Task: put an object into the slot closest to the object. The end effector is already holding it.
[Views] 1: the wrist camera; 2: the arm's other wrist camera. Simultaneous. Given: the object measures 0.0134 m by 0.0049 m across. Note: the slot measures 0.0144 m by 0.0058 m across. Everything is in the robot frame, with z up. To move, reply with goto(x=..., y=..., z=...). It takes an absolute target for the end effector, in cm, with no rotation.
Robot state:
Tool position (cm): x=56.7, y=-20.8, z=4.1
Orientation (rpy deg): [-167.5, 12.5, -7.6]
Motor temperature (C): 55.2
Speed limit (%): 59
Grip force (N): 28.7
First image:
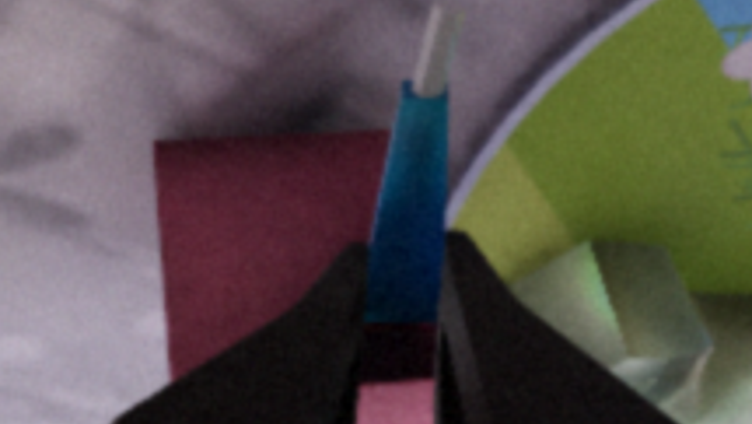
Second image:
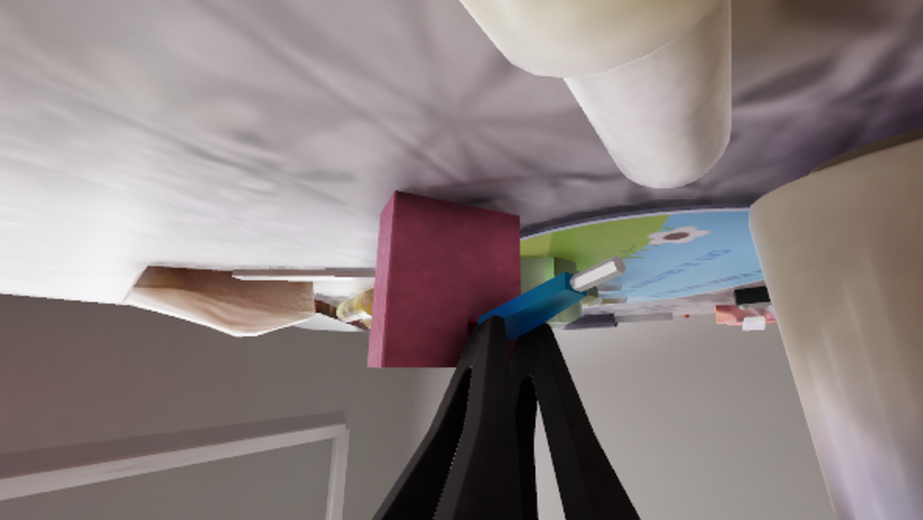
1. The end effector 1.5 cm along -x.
goto(x=55.2, y=-20.8, z=4.1)
